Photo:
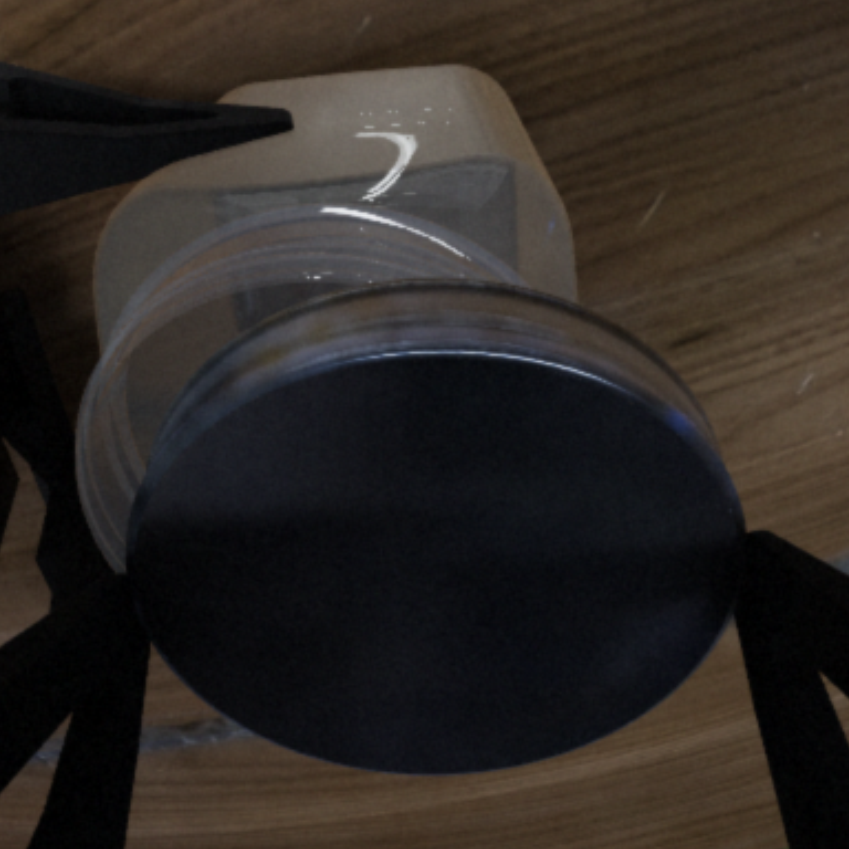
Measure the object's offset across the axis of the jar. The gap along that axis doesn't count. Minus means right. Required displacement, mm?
15.7 mm
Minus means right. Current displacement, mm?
-15.7 mm
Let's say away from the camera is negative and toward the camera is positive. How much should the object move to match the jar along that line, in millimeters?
+1.9 mm
